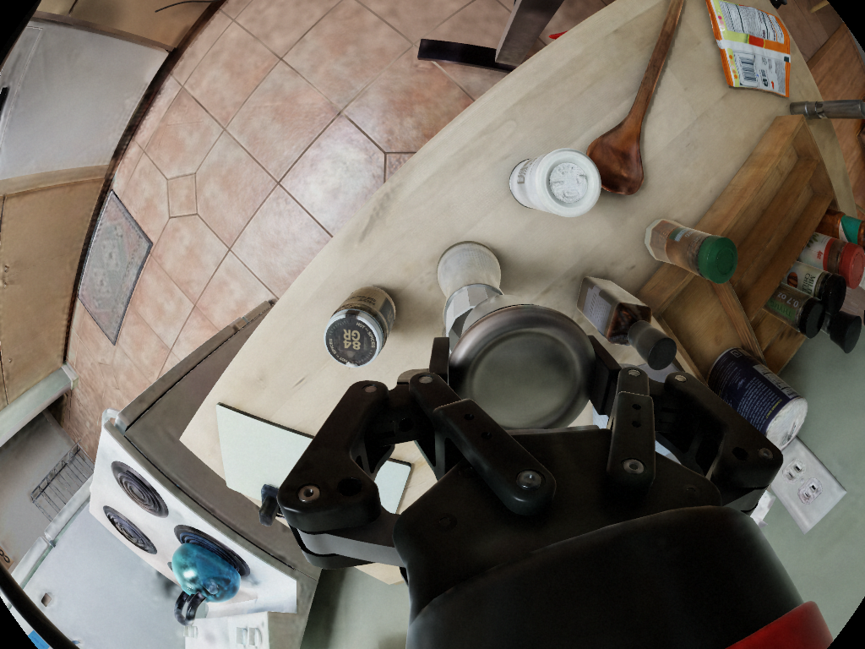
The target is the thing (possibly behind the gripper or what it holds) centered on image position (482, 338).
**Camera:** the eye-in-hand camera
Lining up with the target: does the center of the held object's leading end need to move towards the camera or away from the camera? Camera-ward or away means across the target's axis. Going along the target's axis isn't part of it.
away

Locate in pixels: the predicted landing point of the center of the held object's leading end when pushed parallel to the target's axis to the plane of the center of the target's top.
[502, 330]

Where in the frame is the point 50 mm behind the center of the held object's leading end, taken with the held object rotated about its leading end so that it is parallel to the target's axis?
[519, 382]

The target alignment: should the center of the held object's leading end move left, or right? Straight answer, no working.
left

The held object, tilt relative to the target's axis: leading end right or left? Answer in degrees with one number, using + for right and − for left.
-1.3

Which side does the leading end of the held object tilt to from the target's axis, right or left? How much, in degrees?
left, 1.3 degrees

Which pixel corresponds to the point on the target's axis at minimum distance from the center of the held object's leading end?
[483, 344]

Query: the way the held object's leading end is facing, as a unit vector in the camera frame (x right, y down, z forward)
[0.05, -0.30, 0.95]

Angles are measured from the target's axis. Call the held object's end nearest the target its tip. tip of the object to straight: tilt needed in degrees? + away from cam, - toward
-4.5°

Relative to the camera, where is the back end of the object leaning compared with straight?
Toward the camera

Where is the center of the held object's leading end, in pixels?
[504, 336]

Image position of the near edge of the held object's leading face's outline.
[493, 295]

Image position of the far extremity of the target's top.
[490, 369]

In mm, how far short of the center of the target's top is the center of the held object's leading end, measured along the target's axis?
7.6 mm
